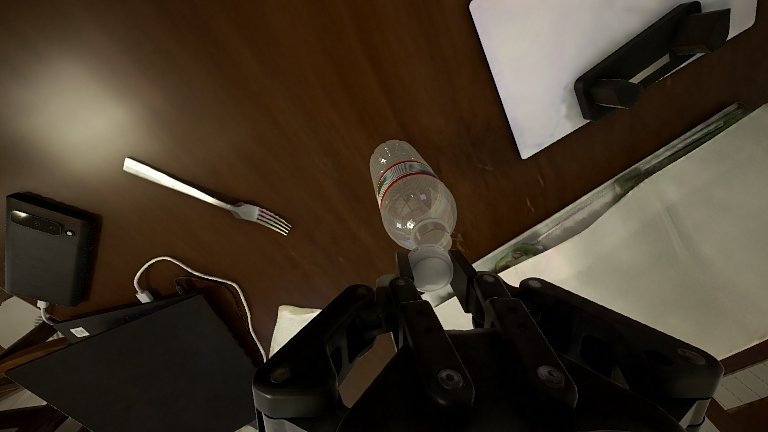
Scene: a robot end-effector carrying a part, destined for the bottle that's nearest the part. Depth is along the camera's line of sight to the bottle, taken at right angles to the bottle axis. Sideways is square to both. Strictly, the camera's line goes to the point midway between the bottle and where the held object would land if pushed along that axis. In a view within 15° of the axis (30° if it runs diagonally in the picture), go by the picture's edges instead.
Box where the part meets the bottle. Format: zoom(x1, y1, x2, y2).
zoom(360, 210, 460, 310)
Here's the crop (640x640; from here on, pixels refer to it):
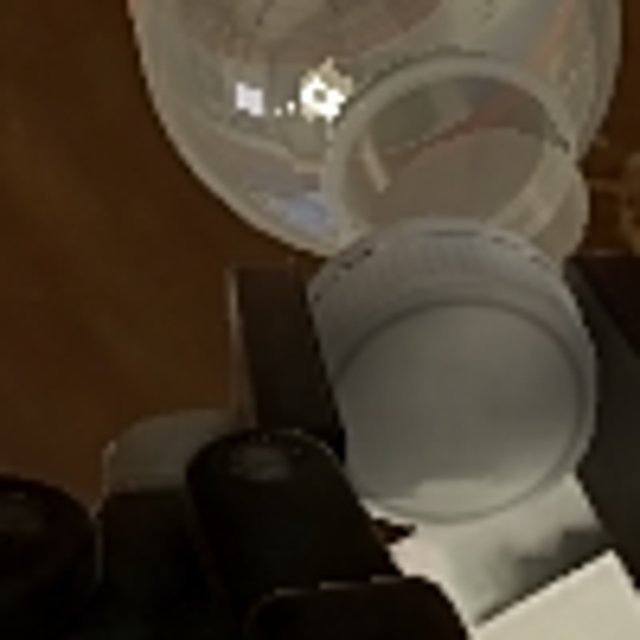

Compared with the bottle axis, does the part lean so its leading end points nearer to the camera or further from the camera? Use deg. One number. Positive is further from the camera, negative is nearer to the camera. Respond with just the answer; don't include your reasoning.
9

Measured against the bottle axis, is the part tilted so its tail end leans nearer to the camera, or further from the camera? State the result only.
Nearer

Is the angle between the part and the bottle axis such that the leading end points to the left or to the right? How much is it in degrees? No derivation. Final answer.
Right, 2°

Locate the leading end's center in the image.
(432,345)

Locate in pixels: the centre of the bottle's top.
(478,225)

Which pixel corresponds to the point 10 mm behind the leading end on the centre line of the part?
(451,402)

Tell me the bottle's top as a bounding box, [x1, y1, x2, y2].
[367, 128, 588, 317]

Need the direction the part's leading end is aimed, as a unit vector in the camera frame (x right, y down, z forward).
[-0.03, -0.36, 0.93]

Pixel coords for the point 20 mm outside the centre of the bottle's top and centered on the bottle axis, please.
(536,341)

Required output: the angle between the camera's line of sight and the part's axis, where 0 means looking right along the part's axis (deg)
33°

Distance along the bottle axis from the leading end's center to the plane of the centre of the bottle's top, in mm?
18.8 mm

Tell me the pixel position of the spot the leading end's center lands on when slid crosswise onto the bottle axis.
(533,334)

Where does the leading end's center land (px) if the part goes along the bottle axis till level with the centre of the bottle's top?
(386,235)

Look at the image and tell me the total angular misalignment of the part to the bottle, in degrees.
9°
